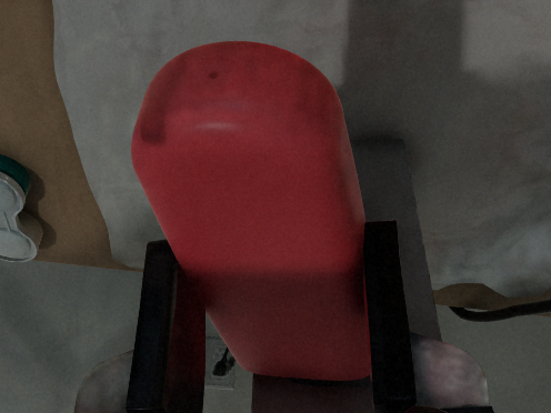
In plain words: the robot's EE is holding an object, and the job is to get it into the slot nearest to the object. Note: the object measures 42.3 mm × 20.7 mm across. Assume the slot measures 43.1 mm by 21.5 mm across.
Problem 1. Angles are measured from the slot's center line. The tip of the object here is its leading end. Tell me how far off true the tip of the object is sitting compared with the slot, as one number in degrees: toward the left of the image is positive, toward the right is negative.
-7.6°
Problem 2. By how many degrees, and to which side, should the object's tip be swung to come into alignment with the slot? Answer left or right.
7.6 degrees, left
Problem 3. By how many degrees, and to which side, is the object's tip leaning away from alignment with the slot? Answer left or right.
7.6 degrees, right
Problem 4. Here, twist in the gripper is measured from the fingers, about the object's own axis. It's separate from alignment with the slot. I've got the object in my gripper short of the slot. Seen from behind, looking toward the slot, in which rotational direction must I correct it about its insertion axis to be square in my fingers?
Counter-clockwise
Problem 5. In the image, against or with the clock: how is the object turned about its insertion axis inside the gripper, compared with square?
with the clock
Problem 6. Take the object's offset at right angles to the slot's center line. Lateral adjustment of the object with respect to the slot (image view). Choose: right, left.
Right
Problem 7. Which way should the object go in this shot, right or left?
It should go right.
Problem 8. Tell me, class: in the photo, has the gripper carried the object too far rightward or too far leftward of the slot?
It has carried it too far leftward.
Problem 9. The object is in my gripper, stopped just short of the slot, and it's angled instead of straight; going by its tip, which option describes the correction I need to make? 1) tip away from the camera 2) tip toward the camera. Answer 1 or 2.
2
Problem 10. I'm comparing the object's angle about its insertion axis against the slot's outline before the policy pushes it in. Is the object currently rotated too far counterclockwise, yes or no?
No.
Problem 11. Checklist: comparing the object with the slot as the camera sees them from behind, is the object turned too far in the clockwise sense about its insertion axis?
Yes
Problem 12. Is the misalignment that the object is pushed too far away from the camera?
No
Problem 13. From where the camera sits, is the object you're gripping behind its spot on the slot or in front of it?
In front
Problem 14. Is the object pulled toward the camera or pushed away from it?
pulled
